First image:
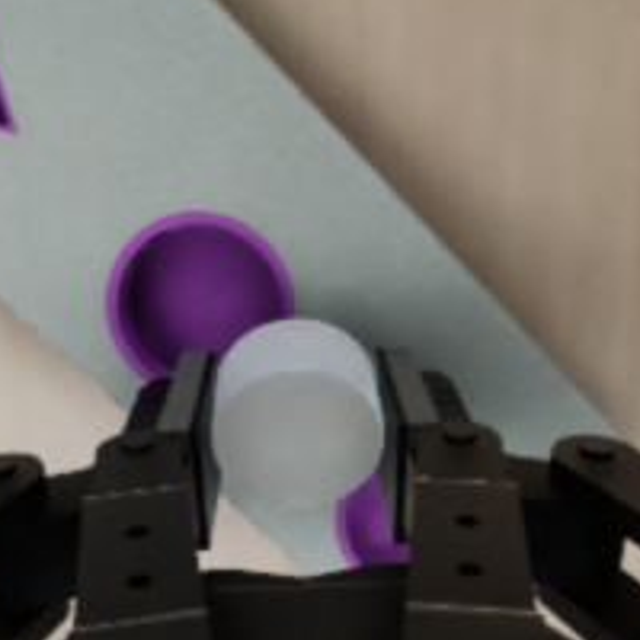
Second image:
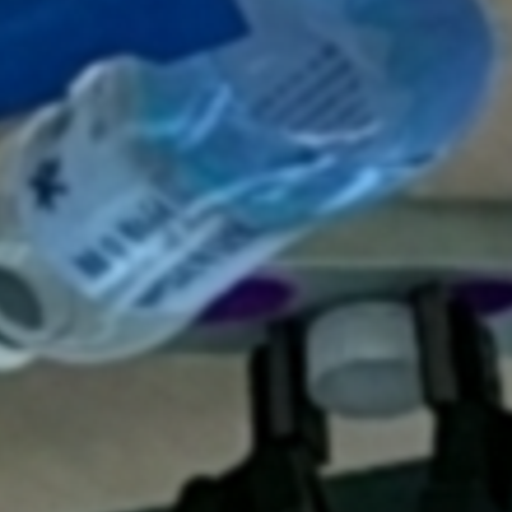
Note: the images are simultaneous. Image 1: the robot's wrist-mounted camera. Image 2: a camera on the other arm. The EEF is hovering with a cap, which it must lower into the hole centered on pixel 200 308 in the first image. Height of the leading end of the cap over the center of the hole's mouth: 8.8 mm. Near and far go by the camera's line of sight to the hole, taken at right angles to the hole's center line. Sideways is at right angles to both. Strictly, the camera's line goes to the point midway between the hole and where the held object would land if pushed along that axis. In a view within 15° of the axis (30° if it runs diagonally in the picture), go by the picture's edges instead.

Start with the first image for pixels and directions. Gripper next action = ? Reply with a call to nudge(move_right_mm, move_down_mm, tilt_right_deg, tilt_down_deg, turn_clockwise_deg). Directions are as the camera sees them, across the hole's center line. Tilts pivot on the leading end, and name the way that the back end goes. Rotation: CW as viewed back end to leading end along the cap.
nudge(-18.6, -14.8, 0, -19, 0)
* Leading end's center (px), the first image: (296, 391)
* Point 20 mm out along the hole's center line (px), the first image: (188, 321)
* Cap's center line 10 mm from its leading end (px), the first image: (297, 419)
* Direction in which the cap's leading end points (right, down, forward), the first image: [-0.04, -0.57, 0.82]
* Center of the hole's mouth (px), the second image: (457, 303)
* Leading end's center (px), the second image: (370, 336)
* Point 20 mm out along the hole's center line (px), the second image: (470, 373)
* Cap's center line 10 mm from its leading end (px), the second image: (372, 366)
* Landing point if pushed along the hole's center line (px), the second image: (365, 306)
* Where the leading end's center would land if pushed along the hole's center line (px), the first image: (296, 382)

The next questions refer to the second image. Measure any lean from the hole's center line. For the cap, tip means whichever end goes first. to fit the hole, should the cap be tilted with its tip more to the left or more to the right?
left

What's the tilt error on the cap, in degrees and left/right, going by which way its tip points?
5° right

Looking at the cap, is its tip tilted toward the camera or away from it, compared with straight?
away
